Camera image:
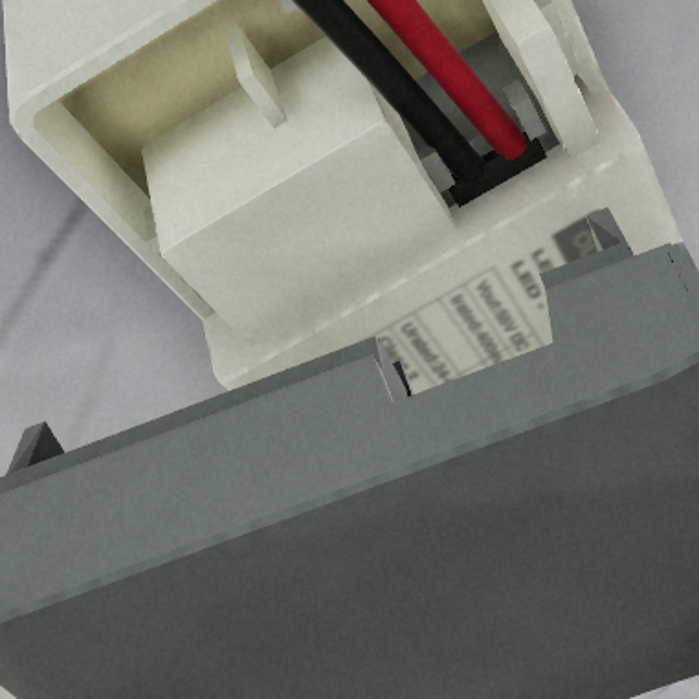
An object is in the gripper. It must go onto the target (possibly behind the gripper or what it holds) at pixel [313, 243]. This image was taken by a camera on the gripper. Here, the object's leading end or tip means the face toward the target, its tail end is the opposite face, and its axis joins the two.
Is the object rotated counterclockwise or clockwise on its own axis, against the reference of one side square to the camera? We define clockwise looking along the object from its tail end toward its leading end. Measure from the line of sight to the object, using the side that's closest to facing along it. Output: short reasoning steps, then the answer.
Across its leading end, its midline runs from (123, 528) to (644, 335)
Square to the camera, that would run from (93, 482) to (650, 387)
So it's rolled about 15° counterclockwise
Answer: counterclockwise
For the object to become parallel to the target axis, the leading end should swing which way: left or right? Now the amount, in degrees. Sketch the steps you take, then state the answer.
Leading end at (378, 433)
10 mm back along its center line: (399, 554)
If it were straight, that would be at (419, 558)
The difference has a component of 18.0 px left
At about 17.5 px/mm, that's 18.0 / 17.5 = 1.0 mm
Its tail end leans asin(1.0 / 10) = 6° that way, so its leading end points right
Answer: 6° left
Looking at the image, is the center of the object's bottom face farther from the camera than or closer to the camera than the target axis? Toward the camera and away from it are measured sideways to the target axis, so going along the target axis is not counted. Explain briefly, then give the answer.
Leading end at (378, 433), target at (313, 243)
Gap along the axis ≈ 22.9 mm
Pushed straight on, it lands at (307, 217)
Its miss has a component of 26.5 px closer to the camera
Scale that way ≈ 10.39 px/mm
Offset = 26.5 / 10.39 = 2.6 mm
Answer: closer
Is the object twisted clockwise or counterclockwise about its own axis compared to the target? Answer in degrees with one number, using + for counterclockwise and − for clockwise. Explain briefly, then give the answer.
Across its leading end, its midline runs from (123, 528) to (644, 335)
Matched to the target, that would run from (145, 549) to (633, 307)
So it's rolled about 8° clockwise
Answer: -8
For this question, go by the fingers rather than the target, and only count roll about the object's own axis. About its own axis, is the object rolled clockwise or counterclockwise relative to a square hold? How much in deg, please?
14° clockwise
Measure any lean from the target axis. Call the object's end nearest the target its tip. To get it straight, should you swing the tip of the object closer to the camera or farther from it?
closer
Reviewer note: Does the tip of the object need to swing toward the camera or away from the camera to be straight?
The tip needs to swing 5° toward the camera.
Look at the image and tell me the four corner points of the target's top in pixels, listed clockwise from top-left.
(154, 256), (383, 117), (459, 231), (251, 352)
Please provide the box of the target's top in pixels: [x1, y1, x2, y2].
[154, 117, 459, 352]
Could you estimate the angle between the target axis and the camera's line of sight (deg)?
39
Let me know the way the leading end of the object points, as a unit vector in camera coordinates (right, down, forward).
[-0.19, -0.69, 0.70]
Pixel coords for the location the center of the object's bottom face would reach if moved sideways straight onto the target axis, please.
(383, 459)
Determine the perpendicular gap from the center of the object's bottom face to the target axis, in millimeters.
2.6
